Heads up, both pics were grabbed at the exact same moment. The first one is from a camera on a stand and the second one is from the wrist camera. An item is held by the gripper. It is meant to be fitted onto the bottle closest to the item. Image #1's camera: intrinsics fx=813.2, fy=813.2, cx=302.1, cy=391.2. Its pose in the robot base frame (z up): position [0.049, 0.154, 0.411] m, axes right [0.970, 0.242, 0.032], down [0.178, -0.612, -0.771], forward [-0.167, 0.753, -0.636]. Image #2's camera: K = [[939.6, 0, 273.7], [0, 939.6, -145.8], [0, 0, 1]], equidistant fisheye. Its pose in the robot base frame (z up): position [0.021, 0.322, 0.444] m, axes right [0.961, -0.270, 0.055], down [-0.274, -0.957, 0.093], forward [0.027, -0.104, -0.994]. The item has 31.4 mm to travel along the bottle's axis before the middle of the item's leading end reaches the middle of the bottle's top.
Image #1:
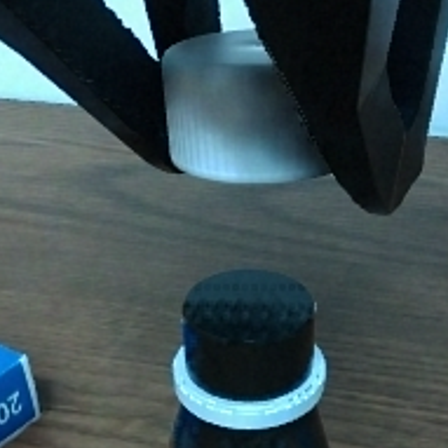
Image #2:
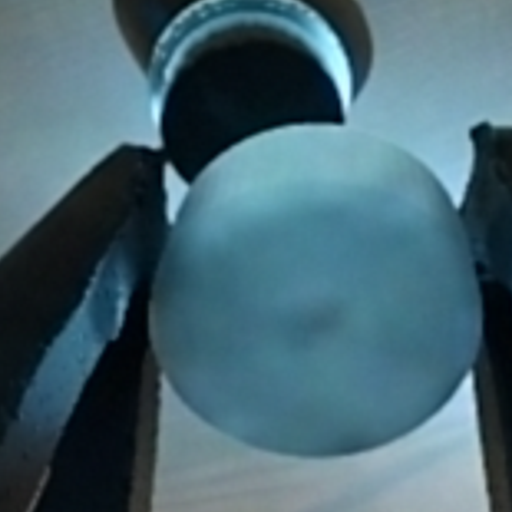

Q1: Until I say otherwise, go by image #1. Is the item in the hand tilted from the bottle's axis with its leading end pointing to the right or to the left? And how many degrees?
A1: Right, 3°
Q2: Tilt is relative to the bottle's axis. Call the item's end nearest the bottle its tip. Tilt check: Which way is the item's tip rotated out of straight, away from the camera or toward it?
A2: The tip is rotated 6° toward the camera.
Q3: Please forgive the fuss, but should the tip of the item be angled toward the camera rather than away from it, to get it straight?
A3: No
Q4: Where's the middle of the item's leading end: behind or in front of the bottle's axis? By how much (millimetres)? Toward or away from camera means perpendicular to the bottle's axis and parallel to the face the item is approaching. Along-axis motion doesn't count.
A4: In front, 4.9 mm
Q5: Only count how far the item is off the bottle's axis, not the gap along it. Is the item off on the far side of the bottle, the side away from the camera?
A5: No
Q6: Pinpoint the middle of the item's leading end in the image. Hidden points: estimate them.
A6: [268, 151]
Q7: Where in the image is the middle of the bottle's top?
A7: [249, 302]
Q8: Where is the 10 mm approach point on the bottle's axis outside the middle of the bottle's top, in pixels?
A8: [248, 255]
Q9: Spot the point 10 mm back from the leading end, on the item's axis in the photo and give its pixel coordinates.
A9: [265, 84]
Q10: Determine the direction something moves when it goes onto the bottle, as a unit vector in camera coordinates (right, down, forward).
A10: [-0.03, 0.77, 0.64]
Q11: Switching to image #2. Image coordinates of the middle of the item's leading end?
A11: [317, 261]
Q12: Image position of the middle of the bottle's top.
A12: [252, 129]
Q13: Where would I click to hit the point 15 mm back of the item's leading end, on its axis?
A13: [315, 335]
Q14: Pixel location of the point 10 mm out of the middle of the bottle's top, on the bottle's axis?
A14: [255, 159]
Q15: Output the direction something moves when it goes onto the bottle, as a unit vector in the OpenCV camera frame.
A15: [-0.05, -0.09, 0.99]
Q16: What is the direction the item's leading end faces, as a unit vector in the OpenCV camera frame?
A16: [0.05, -0.03, 1.00]
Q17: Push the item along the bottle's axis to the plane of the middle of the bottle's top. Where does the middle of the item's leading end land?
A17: [294, 144]
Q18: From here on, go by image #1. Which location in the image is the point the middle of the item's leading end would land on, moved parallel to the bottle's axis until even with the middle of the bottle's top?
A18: [267, 317]
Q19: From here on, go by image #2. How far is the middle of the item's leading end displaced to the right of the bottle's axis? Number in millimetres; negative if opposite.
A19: 5.2
